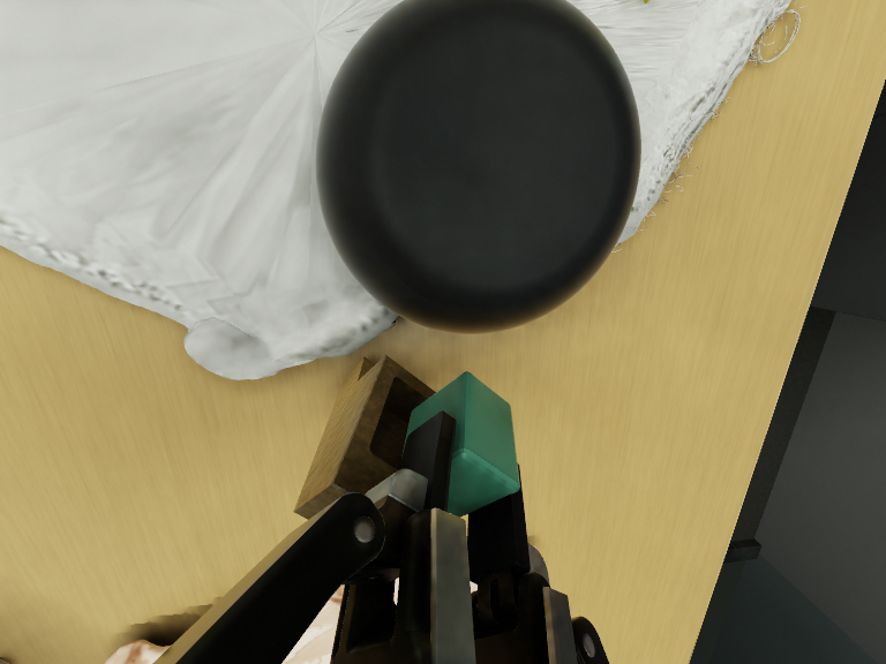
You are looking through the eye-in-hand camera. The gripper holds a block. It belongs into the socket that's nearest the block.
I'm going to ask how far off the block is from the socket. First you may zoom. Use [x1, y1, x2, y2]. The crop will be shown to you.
[170, 264, 570, 664]
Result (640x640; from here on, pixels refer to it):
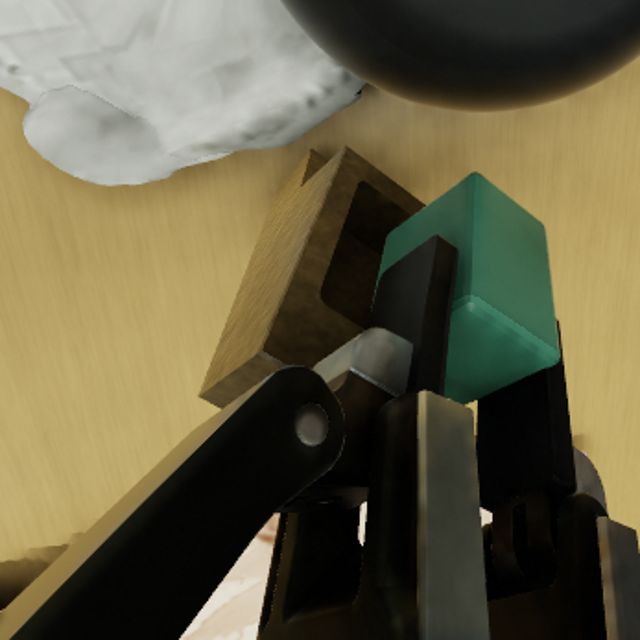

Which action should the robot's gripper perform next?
Roll the block 2 deg clockwise, as seen from its back end. Move the block 16.3 mm up in the image and 4.7 mm away from the camera. Then guide it straight in.

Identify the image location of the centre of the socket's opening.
(387, 262)

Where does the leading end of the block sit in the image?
(412, 317)

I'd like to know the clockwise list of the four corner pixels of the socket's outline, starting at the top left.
(360, 177), (438, 235), (420, 364), (316, 299)

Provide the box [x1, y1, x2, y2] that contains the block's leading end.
[355, 233, 454, 416]

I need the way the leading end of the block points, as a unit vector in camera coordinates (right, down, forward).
[-0.68, 0.57, 0.46]

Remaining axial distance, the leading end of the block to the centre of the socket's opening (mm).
1.7 mm

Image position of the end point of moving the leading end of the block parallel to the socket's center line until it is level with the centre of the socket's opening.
(408, 320)

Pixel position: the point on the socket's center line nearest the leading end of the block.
(391, 259)

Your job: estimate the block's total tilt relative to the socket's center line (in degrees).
1 deg
